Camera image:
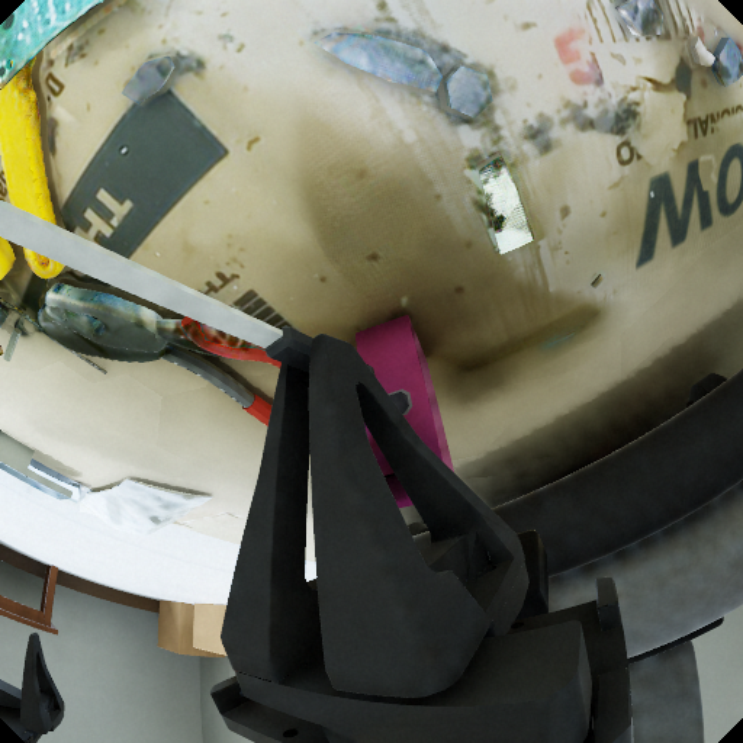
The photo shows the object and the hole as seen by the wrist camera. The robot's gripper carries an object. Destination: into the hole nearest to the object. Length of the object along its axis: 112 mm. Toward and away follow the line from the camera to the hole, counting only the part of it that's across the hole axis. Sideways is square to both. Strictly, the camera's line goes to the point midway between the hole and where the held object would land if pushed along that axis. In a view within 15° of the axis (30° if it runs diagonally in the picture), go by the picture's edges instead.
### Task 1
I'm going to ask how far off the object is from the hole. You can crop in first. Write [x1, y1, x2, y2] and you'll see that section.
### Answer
[300, 300, 450, 450]
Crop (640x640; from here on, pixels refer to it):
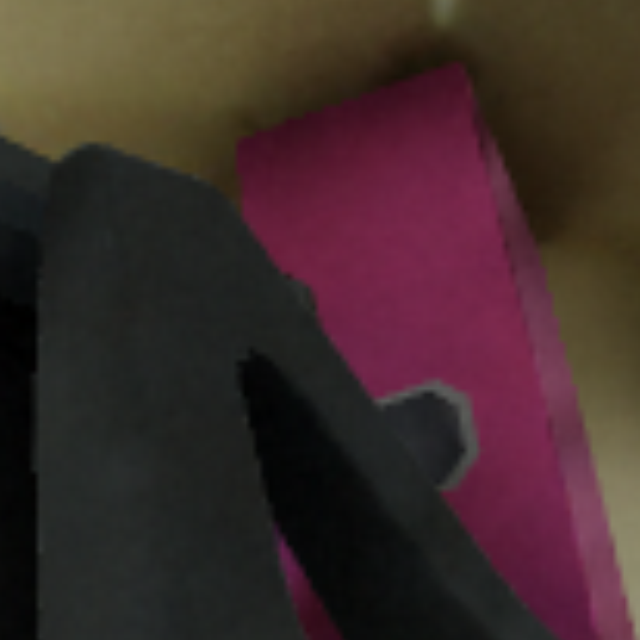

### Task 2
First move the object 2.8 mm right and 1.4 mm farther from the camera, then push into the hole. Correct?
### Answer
No. Swing the object's rear end 20 degrees right and 11 degrees farther from the camera, pivoting on its leading end. Then make that move, and slide it straight in.

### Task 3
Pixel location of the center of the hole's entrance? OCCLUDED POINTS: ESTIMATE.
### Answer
(390, 449)

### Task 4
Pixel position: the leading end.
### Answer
(278, 337)

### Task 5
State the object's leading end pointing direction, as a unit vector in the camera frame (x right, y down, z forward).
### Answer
[0.57, 0.26, 0.78]

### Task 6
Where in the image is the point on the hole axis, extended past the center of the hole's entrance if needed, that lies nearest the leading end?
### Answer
(303, 306)

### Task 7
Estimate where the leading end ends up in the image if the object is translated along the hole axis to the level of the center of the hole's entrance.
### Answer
(369, 477)

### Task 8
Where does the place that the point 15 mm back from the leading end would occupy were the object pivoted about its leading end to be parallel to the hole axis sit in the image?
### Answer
(193, 206)
